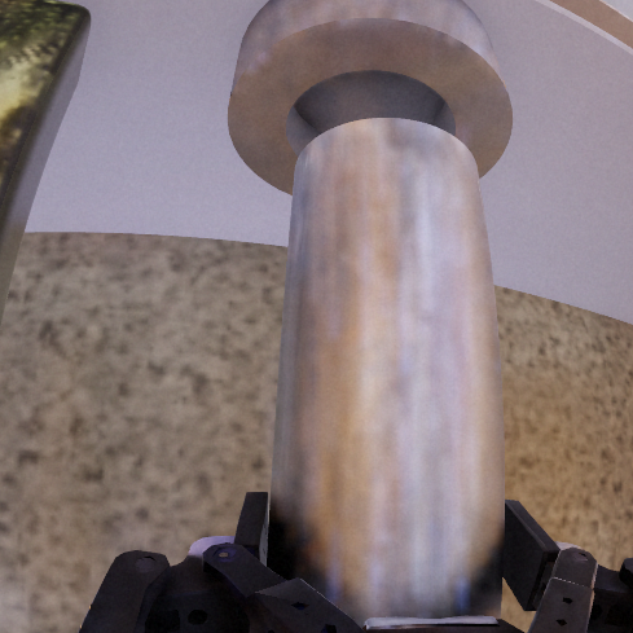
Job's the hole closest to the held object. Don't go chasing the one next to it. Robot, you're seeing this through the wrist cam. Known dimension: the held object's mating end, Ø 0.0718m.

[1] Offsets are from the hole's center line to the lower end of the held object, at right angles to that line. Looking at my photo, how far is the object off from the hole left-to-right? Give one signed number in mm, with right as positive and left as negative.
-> +5.3 mm
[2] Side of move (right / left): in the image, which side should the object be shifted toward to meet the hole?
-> Left
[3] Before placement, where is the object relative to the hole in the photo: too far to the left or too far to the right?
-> It's too far to the right.
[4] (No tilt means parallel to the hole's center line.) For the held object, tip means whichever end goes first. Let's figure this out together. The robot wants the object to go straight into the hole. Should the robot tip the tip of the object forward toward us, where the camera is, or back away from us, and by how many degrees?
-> Back away from us, 4 degrees.
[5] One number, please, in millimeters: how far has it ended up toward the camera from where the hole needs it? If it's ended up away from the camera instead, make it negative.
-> +9.3 mm
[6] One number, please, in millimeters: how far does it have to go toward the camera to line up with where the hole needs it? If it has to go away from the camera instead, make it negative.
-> -9.3 mm
